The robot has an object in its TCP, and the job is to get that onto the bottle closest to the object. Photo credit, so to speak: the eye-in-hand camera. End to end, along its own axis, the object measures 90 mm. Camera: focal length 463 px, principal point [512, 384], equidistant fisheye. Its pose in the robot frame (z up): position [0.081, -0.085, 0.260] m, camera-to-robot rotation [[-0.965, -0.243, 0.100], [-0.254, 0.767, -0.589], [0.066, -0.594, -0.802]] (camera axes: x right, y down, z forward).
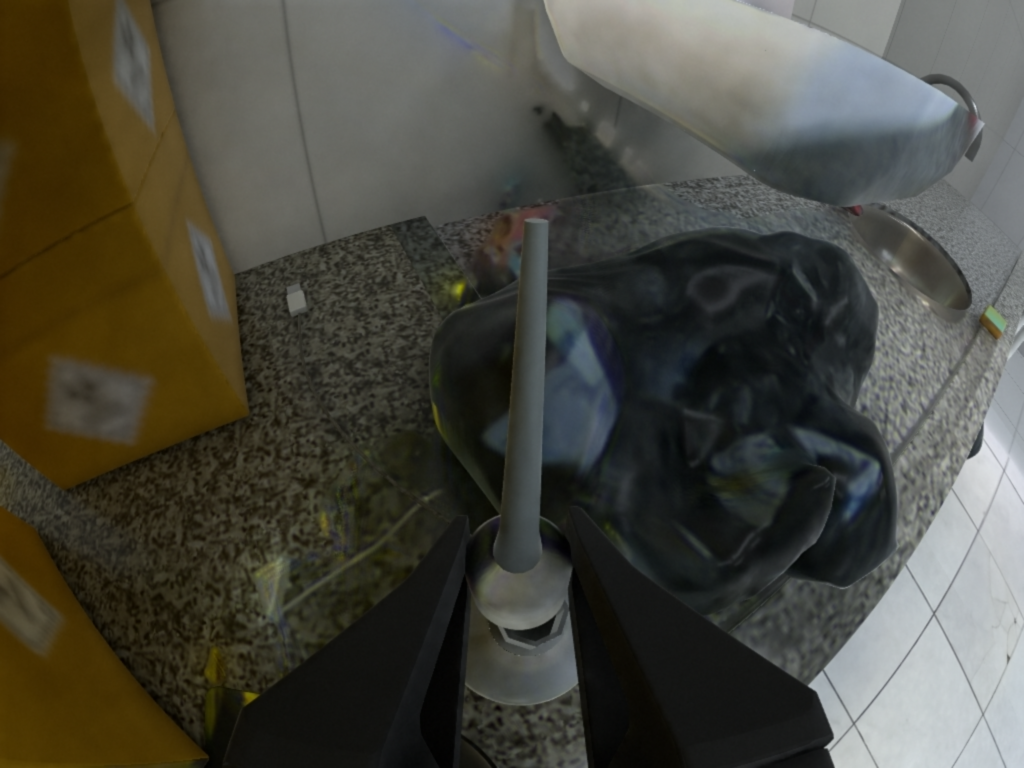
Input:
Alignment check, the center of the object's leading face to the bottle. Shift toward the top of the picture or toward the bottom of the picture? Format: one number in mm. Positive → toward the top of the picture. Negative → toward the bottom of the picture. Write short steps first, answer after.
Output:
Lower end at [519, 584], bottle at [533, 611]
Gap along the axis ≈ 7.1 mm
Pushed straight on, it lands at [517, 589]
Its miss has a component of 22.0 px toward the top of the picture
Scale that way ≈ 3.48 px/mm
Offset = 22.0 / 3.48 = 6.3 mm
=> -6.3

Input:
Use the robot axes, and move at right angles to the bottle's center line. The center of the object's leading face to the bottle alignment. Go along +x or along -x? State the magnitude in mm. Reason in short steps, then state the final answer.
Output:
Move right ≈ 4.4 mm, along [-0.97, -0.25, 0.00]
Move toward the bottom of the picture ≈ 6.3 mm, along [-0.25, 0.97, 0.00]
x: 4.4 × -0.97 + 6.3 × -0.25 = -5.8 mm
=> -x, 5.8 mm

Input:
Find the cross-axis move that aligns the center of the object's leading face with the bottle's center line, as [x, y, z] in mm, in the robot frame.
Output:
[-5.9, 5.0, 0.0]

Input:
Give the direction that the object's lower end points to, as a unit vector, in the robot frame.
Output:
[-0.12, 0.09, -0.99]

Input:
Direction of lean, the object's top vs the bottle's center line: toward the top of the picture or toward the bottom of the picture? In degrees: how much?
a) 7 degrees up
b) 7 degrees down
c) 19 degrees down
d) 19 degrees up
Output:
a

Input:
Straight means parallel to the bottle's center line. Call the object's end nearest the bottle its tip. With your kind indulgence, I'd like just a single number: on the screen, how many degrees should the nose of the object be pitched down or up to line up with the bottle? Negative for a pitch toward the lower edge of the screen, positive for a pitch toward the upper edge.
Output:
+7°

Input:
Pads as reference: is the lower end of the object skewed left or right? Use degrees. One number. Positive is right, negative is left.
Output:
1

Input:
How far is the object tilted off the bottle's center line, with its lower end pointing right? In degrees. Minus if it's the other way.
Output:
5

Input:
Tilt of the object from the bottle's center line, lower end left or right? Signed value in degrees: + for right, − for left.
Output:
5

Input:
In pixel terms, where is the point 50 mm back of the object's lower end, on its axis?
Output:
[515, 490]

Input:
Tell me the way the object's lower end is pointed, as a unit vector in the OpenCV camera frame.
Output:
[0.03, 0.69, 0.73]

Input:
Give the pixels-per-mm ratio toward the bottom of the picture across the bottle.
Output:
3.5

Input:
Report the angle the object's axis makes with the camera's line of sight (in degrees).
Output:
19 degrees

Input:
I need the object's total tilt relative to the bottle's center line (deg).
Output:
9 degrees
